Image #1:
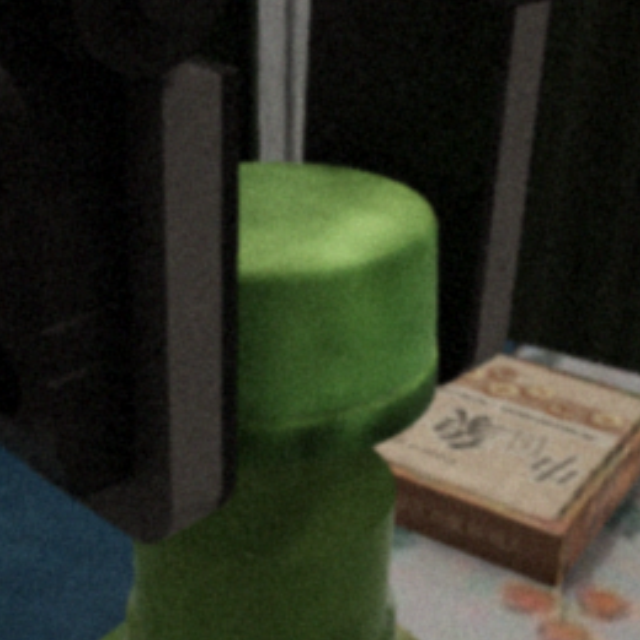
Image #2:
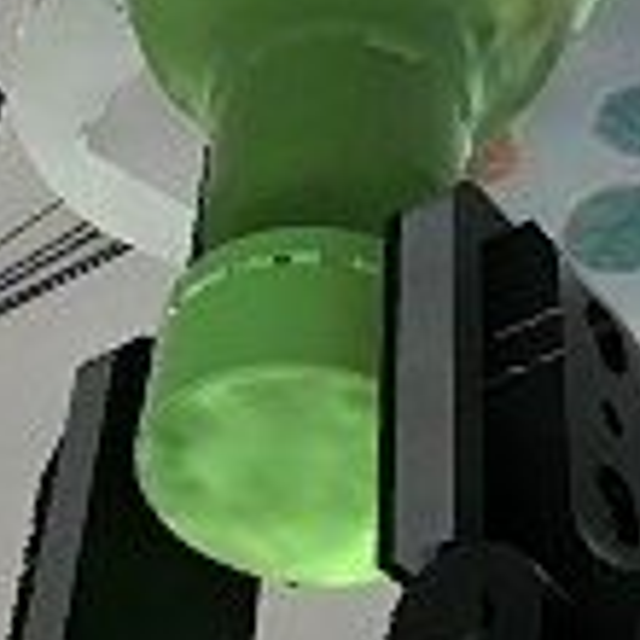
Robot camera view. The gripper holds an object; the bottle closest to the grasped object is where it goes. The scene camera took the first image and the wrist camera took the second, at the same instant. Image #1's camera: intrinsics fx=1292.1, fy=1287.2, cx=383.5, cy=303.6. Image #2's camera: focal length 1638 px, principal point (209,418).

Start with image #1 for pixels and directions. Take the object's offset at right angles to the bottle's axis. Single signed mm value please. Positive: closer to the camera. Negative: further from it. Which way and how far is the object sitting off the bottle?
2.0
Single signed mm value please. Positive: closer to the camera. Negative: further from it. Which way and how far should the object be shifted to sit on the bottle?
-2.0
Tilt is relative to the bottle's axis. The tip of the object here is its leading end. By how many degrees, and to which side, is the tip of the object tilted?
2° to the right
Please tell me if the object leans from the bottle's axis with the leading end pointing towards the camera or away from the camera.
Towards
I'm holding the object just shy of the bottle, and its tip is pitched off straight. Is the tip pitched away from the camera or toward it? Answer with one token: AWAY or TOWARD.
TOWARD
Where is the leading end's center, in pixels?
(269,383)
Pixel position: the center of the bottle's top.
(265,481)
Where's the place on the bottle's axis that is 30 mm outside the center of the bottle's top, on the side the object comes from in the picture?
(270,188)
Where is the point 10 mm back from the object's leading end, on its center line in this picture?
(266,282)
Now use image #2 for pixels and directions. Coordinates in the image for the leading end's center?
(322,348)
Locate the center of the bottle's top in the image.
(331,240)
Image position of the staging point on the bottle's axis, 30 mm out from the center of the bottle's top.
(310,495)
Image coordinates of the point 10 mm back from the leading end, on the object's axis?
(311,429)
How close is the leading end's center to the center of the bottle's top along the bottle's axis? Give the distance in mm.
11.8 mm
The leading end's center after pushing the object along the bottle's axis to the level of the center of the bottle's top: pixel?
(330,255)
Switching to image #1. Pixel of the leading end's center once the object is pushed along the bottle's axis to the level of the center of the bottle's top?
(267,492)
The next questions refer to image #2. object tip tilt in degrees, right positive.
2
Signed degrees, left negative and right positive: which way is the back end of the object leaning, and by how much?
-2°
